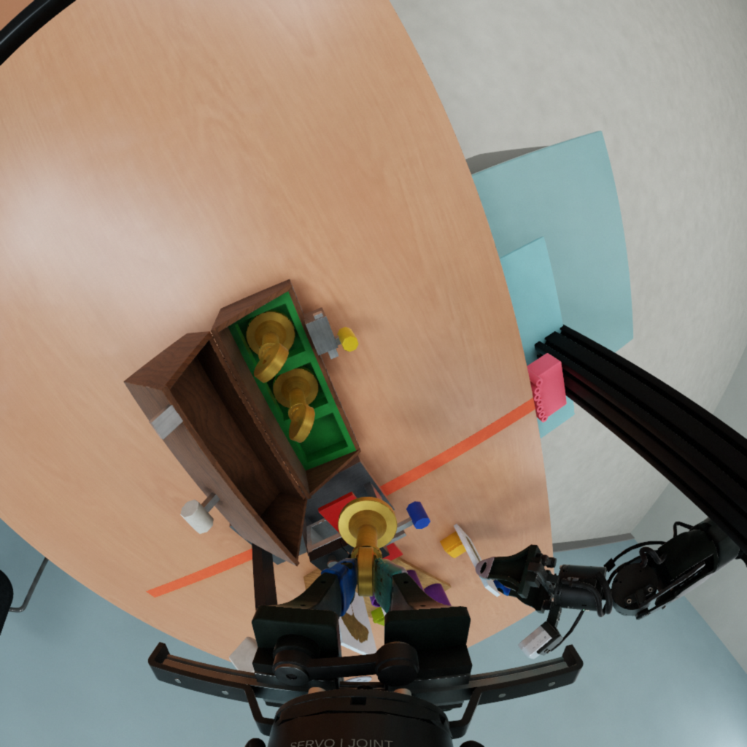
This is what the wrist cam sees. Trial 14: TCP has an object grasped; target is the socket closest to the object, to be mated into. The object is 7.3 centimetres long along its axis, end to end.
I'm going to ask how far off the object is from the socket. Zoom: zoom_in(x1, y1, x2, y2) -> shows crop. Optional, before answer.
zoom_in(200, 310, 570, 680)
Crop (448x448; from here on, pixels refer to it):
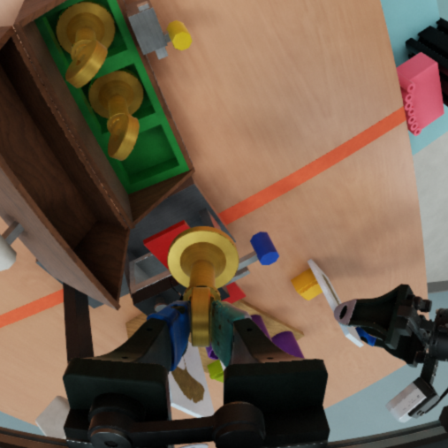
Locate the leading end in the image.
(203, 257)
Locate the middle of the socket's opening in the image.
(144, 155)
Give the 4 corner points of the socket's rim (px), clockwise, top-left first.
(107, 145), (161, 123), (180, 165), (129, 185)
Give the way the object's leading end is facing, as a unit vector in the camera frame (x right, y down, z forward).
[0.00, -0.09, 1.00]
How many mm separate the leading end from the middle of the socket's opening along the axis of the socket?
112.8 mm
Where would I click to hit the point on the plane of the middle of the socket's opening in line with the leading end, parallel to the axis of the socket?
(166, 145)
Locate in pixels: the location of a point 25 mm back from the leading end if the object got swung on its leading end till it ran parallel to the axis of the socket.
(214, 290)
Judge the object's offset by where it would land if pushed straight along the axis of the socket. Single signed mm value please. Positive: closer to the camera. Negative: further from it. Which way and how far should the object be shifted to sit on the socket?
-3.8
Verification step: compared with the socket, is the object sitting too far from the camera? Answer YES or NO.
NO
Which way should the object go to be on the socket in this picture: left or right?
left
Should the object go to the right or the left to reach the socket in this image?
The left
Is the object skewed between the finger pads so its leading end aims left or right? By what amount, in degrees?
0 degrees
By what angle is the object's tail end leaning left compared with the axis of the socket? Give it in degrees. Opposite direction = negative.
11
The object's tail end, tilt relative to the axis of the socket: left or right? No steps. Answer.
left
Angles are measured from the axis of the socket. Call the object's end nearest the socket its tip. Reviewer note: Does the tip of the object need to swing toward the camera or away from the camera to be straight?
The tip needs to swing 24° toward the camera.
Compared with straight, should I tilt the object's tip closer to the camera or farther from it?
Closer to the camera.
